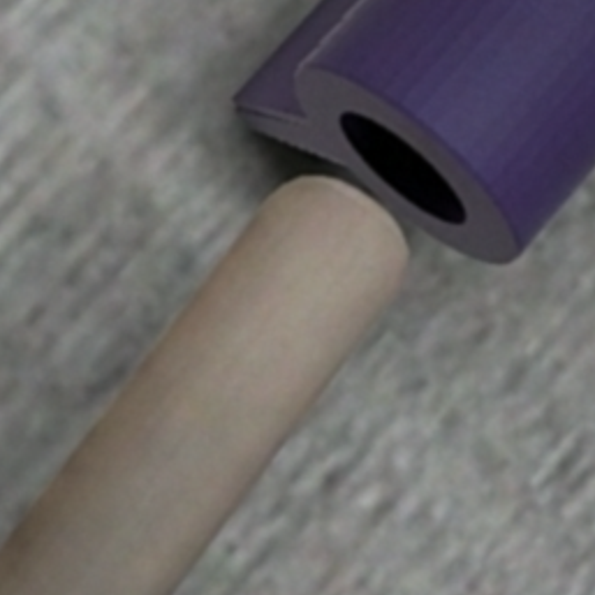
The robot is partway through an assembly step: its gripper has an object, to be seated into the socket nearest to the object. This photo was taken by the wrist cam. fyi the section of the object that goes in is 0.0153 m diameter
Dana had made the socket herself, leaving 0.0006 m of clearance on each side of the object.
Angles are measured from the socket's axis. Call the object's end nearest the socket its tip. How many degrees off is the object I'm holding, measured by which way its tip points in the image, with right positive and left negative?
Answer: -5°

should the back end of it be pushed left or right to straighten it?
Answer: left

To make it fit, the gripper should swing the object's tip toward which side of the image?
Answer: Right

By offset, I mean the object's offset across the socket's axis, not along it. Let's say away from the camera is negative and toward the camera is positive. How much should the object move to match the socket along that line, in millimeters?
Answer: -9 mm
